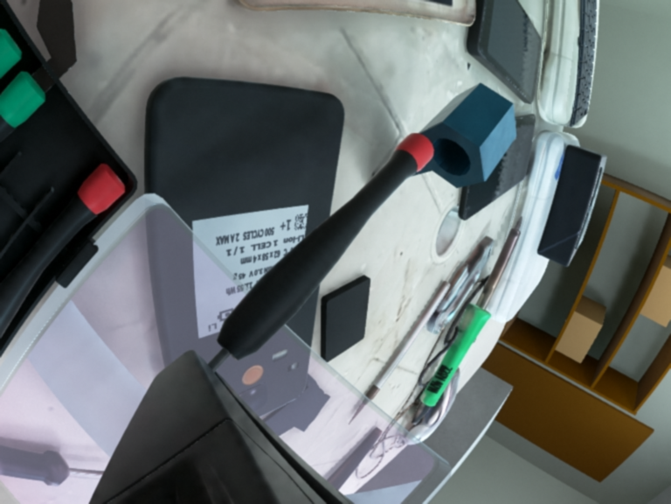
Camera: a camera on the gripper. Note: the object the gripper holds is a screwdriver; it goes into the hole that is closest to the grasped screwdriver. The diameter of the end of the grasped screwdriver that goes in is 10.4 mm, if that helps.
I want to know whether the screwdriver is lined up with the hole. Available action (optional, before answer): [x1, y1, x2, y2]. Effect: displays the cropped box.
[320, 70, 510, 260]
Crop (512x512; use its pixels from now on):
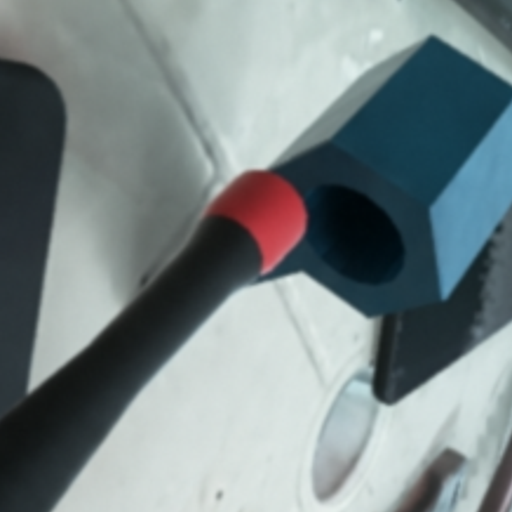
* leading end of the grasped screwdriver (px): (269, 205)
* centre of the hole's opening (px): (351, 235)
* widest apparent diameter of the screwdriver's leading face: 90 px
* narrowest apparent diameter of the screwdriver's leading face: 67 px
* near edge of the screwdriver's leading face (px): (291, 178)
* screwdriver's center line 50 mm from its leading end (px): (9, 479)
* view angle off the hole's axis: 49°
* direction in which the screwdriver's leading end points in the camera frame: [0.59, -0.65, 0.47]
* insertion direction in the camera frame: [0.65, -0.70, 0.28]
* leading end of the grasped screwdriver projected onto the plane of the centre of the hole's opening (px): (309, 164)

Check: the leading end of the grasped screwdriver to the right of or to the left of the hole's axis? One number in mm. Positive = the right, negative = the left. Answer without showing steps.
-9.9

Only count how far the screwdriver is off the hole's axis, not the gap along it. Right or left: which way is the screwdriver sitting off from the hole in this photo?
left

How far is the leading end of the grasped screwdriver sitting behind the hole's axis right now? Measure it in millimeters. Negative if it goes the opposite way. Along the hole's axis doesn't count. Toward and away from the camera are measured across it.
-4.7

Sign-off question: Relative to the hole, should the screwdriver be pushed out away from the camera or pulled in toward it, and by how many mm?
Out away from the camera, 4.7 mm

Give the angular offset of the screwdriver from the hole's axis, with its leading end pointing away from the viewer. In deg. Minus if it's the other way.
+12
